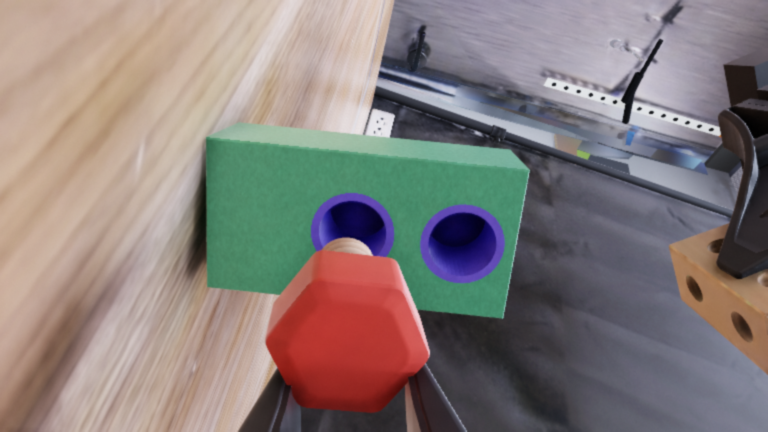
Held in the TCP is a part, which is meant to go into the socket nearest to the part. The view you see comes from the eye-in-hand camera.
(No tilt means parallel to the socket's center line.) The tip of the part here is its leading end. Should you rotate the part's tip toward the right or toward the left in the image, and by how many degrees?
Toward the right, 7.5°
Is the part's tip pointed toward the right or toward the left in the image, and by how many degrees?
Toward the left, 7.5°
